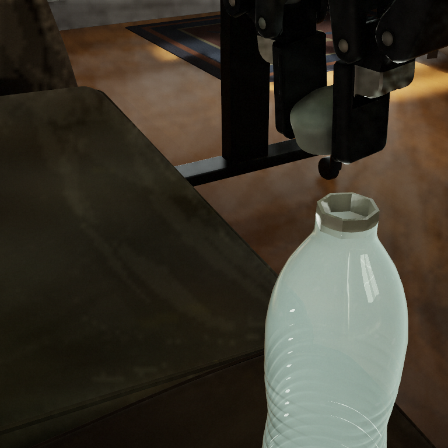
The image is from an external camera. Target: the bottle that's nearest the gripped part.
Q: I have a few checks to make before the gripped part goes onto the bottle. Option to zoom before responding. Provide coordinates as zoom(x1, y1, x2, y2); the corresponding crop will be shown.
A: zoom(250, 80, 420, 250)
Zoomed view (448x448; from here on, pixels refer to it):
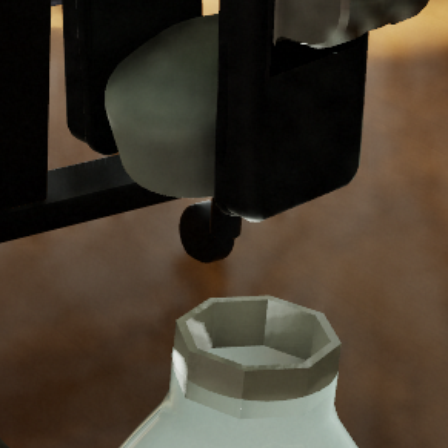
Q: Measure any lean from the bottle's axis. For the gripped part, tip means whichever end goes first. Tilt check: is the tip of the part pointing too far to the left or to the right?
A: right
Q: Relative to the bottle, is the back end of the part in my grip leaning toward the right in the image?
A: No
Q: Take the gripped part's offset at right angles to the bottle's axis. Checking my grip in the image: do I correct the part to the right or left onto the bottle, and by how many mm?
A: Right, 8.0 mm
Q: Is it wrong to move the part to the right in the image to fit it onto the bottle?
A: No
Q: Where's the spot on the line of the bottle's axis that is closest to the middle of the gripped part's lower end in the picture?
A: (273, 156)
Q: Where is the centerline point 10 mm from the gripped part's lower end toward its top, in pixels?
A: (204, 79)
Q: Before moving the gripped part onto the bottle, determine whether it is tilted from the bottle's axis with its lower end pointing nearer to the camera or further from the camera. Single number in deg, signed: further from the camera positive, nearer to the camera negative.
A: +16
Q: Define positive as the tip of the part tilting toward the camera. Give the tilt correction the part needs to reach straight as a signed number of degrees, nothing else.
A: 16
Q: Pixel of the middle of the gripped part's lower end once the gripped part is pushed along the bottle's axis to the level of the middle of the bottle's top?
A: (206, 304)
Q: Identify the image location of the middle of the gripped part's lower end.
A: (219, 134)
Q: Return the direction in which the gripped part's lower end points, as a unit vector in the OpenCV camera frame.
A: [0.32, 0.69, 0.65]
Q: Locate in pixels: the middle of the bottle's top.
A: (257, 331)
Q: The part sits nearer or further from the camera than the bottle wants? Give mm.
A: Further, 7.6 mm.
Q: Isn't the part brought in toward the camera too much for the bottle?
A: No
